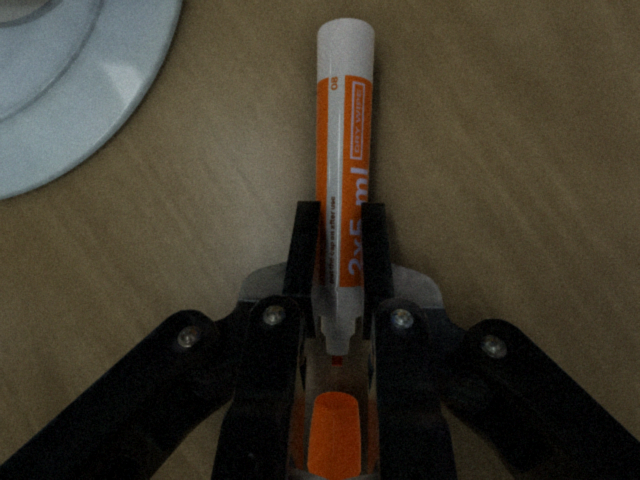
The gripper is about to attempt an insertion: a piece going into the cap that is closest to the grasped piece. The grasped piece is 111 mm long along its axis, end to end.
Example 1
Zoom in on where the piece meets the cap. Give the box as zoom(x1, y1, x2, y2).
zoom(240, 270, 410, 440)
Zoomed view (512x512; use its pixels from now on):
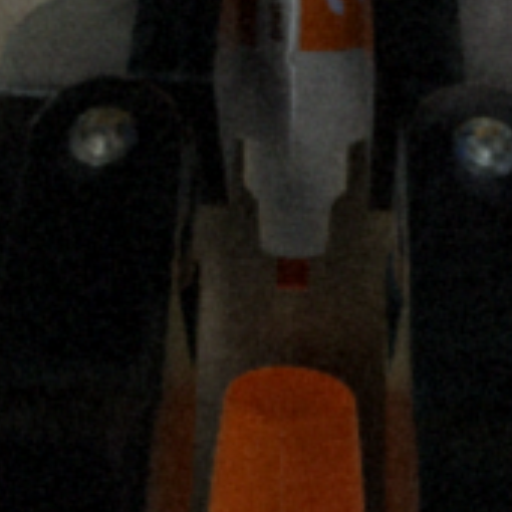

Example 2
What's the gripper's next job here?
Tilt the piece's rear end 2° away from the viewer, pivoting on its leading end. Shift the piece 1.8 mm away from the viewer. Then slide it straight in.

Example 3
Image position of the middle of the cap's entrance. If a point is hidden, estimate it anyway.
(290, 394)

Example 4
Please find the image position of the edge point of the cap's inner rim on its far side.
(291, 369)

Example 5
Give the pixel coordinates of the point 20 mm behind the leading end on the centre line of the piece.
(296, 120)

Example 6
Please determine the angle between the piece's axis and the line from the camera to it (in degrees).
67

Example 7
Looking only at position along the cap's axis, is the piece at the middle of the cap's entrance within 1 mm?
No

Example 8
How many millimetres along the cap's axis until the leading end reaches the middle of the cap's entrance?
12.1 mm

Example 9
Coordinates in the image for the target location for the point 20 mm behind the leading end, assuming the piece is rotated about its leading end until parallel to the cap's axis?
(298, 118)

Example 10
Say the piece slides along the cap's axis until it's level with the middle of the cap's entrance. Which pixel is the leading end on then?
(287, 401)

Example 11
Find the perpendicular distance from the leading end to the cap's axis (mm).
1.8
